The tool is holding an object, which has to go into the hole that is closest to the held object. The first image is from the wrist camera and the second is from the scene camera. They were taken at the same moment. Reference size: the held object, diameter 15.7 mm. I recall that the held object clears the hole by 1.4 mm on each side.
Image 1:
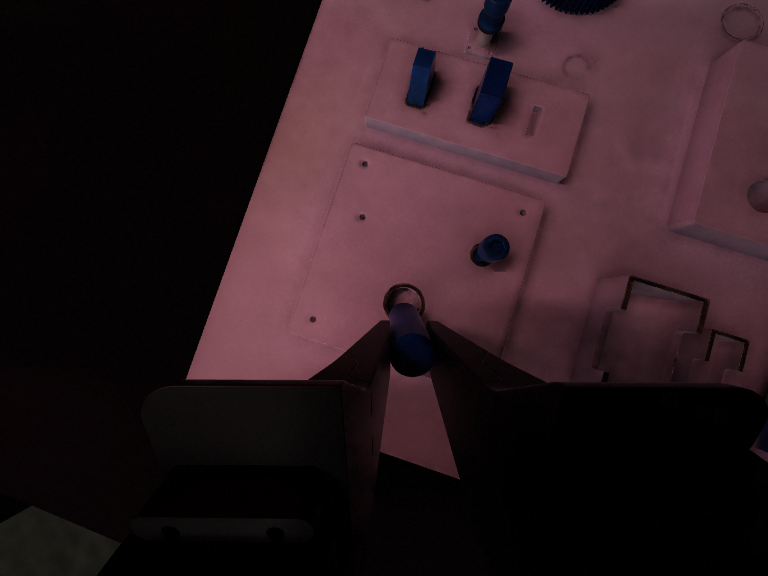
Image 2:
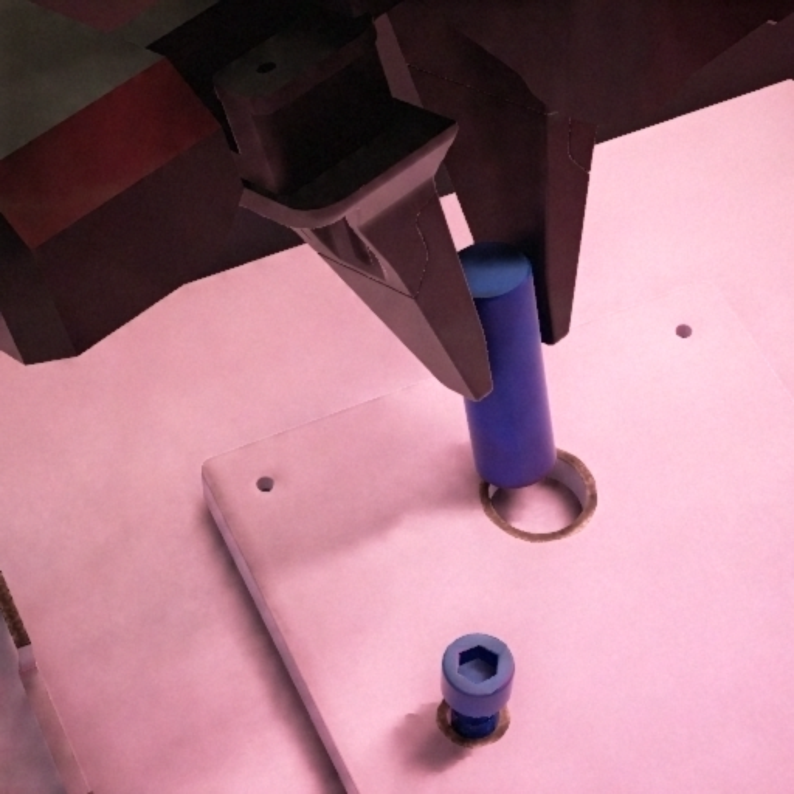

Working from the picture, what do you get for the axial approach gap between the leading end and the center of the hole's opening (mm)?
3

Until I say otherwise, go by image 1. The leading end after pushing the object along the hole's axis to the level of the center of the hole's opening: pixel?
(403, 316)

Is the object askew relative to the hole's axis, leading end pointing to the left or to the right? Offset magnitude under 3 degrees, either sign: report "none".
none

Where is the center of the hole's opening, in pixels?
(404, 304)

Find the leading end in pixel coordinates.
(404, 317)

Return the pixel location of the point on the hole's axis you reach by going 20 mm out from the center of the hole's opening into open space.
(406, 303)

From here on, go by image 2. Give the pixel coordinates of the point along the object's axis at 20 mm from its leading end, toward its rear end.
(504, 386)

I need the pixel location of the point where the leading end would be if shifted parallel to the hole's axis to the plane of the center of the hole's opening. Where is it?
(514, 469)

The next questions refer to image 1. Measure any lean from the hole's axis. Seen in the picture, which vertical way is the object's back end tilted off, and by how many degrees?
Down, 13.0°

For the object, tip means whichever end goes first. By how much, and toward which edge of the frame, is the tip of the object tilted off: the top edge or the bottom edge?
13.0° toward the top edge

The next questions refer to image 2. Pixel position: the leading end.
(515, 460)

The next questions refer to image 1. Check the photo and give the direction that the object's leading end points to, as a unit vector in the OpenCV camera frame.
[0.01, -0.16, 0.99]

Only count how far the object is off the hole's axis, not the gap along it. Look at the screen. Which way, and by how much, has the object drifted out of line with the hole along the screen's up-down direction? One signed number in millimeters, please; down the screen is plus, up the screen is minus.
+7 mm

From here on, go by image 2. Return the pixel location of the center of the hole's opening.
(537, 492)

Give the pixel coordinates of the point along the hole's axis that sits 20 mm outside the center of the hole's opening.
(544, 432)

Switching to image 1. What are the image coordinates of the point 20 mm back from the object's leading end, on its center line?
(406, 329)
